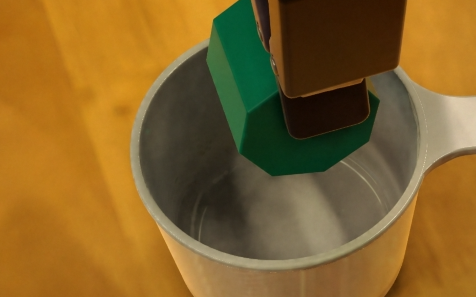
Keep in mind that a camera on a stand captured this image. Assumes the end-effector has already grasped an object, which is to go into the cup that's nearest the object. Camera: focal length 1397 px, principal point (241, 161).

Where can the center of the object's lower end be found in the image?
(279, 127)
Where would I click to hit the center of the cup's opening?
(278, 136)
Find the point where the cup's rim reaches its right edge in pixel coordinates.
(418, 120)
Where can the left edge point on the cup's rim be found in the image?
(139, 153)
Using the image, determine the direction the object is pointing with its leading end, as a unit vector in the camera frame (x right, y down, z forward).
[-0.15, 0.68, 0.71]
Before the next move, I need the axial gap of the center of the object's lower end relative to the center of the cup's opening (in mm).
6
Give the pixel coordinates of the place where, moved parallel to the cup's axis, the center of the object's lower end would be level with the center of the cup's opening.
(281, 138)
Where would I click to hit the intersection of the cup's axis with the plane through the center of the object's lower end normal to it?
(277, 125)
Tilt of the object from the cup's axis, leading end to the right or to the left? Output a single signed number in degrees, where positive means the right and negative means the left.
-15
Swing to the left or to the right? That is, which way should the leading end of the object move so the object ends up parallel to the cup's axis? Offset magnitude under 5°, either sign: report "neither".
Right
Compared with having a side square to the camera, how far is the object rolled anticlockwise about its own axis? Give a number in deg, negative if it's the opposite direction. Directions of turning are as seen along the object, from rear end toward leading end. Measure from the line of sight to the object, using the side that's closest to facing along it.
26
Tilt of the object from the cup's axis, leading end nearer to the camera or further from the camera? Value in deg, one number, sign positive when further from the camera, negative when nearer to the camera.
-10
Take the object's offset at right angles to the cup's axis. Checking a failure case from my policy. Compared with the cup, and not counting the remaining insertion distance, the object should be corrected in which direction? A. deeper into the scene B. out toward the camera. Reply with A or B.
A
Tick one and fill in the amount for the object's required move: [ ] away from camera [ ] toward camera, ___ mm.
Away from camera, 1 mm
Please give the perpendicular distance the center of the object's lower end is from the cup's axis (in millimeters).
1
